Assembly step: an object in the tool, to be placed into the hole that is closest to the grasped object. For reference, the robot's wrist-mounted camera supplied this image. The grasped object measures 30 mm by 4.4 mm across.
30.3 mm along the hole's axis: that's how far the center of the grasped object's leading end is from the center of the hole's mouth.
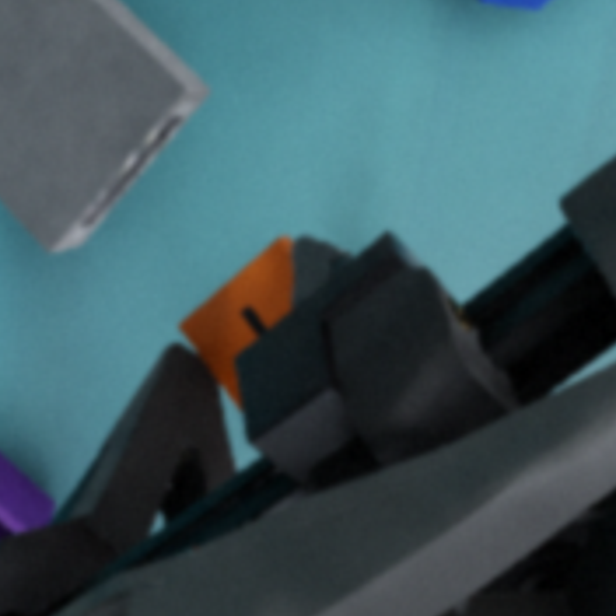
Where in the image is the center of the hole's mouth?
(130, 172)
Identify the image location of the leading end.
(230, 281)
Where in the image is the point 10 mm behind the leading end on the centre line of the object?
(260, 321)
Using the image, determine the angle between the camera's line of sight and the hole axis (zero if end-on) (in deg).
73.9
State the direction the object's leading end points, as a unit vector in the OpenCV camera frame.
[-0.59, -0.79, 0.14]
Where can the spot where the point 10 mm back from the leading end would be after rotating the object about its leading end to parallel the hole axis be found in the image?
(265, 317)
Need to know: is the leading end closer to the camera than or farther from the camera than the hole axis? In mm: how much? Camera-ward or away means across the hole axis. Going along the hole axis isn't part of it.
Can't tell exactly from this view: somewhere between 3.0 mm closer and 8.0 mm farther. A closer look or another angle would help.
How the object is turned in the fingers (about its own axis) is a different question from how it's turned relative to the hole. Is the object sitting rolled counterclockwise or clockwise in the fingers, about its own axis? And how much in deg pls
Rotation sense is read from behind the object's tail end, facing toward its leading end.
6.2° counterclockwise
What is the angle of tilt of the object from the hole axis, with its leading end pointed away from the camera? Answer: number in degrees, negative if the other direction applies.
-0.4
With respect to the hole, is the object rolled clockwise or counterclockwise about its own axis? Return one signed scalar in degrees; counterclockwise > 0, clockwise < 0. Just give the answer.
5.9
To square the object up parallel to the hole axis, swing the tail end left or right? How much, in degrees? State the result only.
6.8° right
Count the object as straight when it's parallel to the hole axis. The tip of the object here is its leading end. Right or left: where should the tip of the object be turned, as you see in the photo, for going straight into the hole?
left
